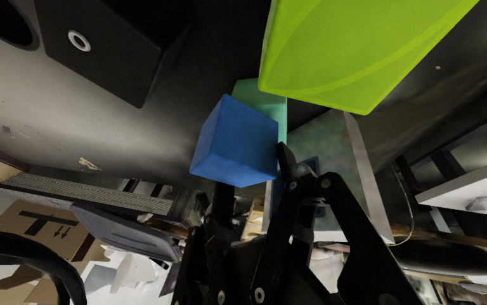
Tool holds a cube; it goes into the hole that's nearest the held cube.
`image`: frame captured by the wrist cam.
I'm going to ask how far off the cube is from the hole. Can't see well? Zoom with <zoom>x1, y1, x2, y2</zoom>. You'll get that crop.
<zoom>180, 50, 370, 240</zoom>
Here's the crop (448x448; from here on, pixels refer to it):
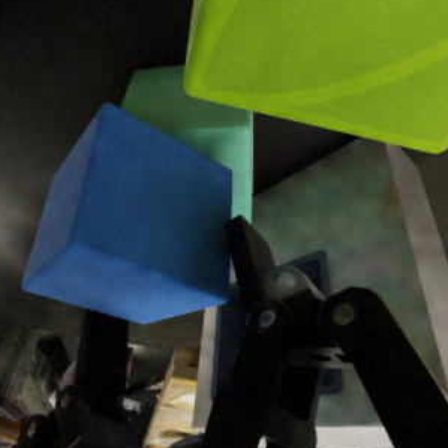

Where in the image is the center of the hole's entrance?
(266,328)

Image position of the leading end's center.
(186,253)

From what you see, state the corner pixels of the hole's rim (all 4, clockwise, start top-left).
(222,291), (321,255), (333,384), (213,395)

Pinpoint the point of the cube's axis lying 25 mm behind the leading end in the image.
(135,233)

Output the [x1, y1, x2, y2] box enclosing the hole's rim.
[213, 255, 333, 395]

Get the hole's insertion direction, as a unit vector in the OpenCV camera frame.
[0.78, 0.47, 0.41]

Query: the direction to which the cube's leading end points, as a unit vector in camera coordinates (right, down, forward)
[0.85, 0.33, 0.41]

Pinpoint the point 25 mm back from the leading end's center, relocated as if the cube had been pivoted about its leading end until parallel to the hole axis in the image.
(140,224)

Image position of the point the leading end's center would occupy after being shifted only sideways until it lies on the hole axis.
(174,275)

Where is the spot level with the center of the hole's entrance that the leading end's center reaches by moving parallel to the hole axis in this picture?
(276,308)

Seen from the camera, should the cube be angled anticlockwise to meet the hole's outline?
Yes

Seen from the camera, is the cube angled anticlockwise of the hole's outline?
No

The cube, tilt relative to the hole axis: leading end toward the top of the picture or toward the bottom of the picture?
up

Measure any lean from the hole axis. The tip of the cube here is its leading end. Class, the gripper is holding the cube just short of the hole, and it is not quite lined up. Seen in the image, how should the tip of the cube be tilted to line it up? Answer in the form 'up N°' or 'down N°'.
down 9.0°

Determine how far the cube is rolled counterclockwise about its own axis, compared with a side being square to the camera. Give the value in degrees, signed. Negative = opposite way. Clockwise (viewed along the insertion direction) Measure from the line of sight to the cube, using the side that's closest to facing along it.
28.3
